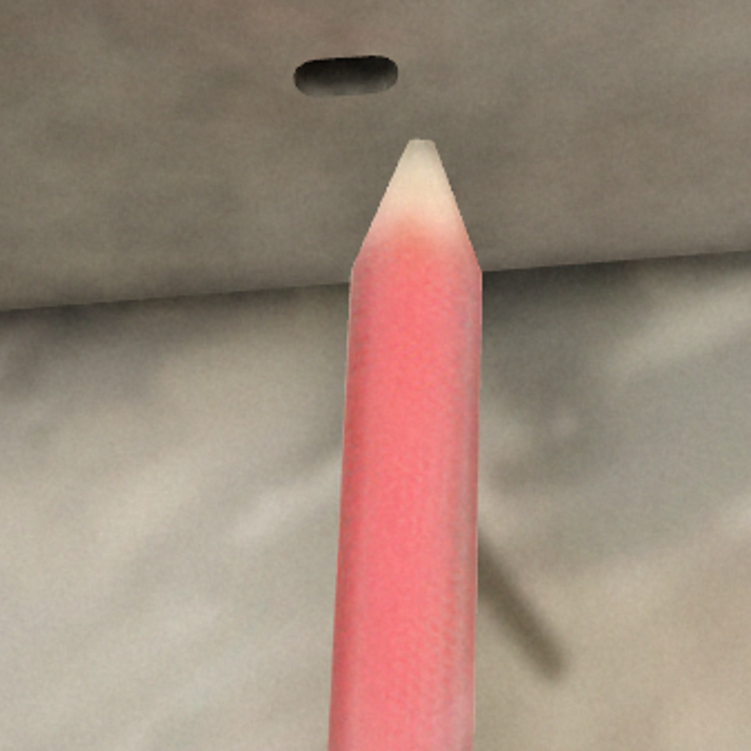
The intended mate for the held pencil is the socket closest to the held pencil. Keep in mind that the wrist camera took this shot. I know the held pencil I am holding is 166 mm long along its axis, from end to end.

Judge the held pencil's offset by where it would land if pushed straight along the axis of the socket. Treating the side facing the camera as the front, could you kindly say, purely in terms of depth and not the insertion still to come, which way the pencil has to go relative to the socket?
Toward the front
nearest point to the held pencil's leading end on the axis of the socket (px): [353, 145]
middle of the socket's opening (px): [346, 76]
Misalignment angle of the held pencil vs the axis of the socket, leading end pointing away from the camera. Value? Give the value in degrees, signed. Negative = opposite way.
-2
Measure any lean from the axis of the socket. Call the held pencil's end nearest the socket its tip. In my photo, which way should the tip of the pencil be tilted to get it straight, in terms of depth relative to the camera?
Away from the camera
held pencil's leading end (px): [421, 143]
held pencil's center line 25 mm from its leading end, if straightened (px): [447, 363]
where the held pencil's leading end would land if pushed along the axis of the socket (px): [412, 75]
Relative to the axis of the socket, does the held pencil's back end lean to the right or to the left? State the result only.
left
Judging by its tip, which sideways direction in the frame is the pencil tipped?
Right
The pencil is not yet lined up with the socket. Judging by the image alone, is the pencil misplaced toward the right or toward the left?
Toward the right
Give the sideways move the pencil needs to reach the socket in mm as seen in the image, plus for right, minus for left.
-6.8 mm
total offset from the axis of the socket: 6.9 mm
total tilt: 8°
